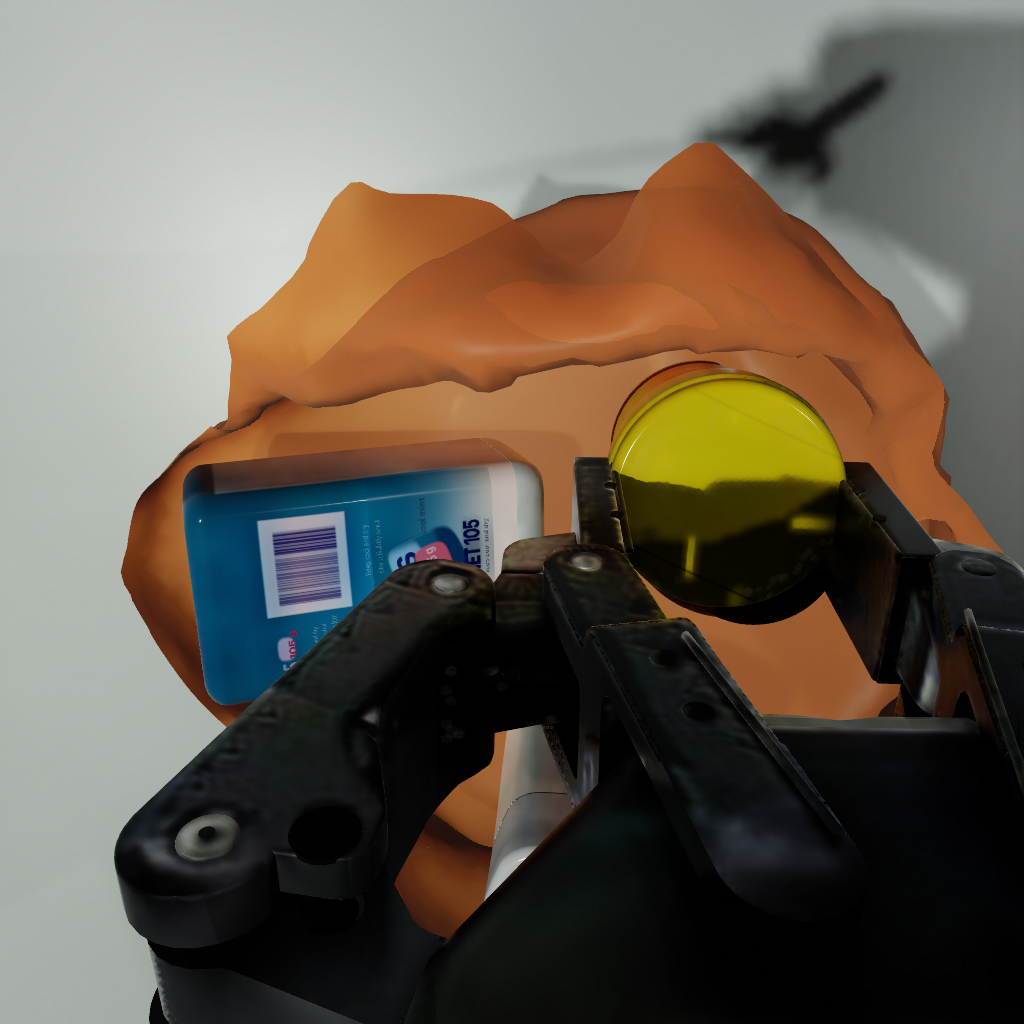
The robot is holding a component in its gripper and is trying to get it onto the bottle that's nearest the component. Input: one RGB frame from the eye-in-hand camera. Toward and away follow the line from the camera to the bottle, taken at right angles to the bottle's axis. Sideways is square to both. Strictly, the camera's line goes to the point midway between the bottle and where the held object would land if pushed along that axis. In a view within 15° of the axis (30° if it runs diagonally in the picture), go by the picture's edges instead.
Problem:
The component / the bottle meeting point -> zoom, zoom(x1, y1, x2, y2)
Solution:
zoom(504, 170, 1024, 690)
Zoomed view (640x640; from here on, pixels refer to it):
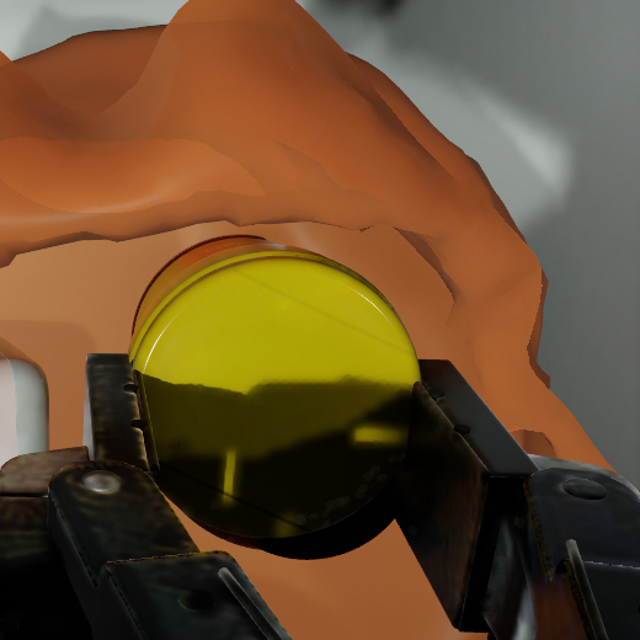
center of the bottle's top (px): [311, 463]
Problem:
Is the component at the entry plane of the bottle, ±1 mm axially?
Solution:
no
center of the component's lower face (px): [259, 378]
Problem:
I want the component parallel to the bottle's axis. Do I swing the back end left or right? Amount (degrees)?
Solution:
right, 0.6 degrees
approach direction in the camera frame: [0.06, -0.26, 0.96]
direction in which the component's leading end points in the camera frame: [0.06, -0.28, 0.96]
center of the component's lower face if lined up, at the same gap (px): [321, 479]
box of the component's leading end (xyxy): [124, 244, 397, 505]
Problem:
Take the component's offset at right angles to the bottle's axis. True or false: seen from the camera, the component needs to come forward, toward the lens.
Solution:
False
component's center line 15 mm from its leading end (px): [275, 405]
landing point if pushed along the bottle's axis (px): [252, 366]
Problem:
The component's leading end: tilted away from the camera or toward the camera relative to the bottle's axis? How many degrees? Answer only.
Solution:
toward, 0.9 degrees
